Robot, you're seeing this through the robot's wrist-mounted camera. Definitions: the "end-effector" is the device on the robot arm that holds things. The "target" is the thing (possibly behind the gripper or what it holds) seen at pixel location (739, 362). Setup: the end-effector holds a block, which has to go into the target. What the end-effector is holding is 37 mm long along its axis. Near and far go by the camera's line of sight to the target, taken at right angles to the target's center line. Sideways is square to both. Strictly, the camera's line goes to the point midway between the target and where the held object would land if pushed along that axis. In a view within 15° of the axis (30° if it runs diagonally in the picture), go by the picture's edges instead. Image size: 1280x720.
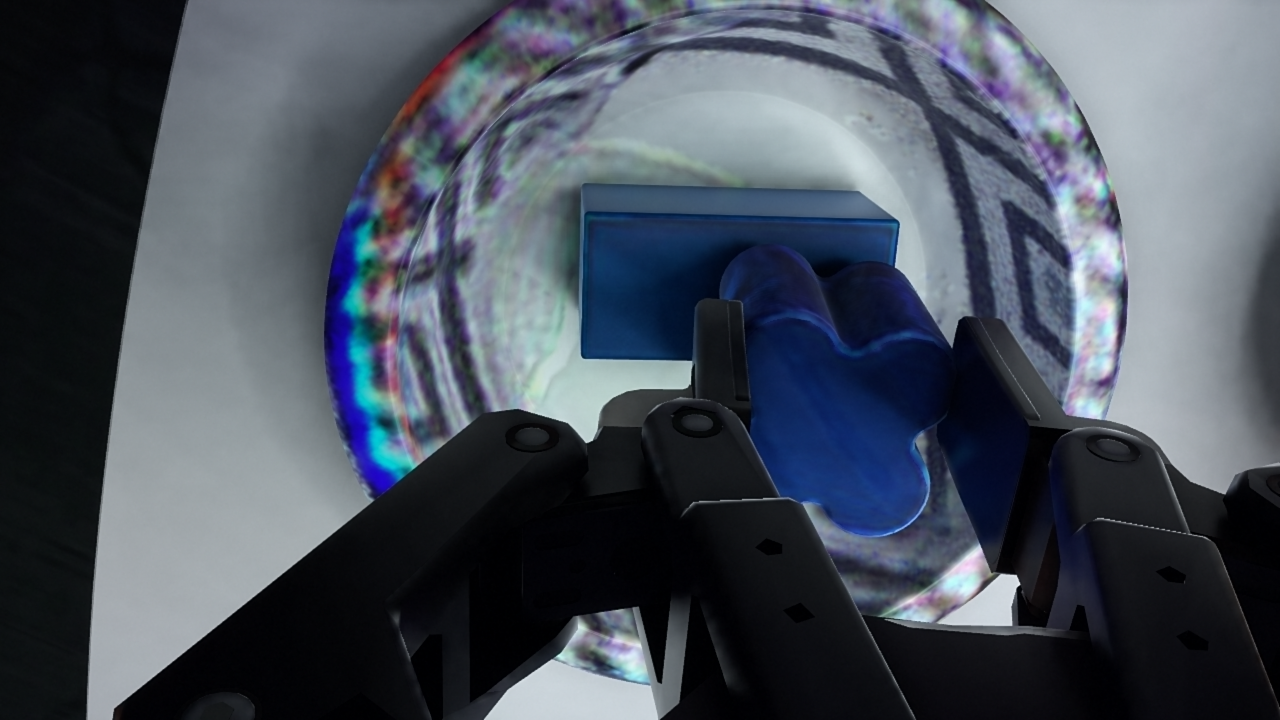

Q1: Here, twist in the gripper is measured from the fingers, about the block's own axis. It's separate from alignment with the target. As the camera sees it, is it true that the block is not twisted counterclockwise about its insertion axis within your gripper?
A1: Yes
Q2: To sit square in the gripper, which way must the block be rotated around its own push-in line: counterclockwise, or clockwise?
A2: It must be rotated counterclockwise, by 6 degrees.
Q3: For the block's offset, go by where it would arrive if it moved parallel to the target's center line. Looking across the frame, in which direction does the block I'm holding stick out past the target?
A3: To the right.
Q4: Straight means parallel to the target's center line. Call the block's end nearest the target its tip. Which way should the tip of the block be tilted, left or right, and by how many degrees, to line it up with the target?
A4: Left, 6 degrees
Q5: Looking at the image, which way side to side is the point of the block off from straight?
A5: Right
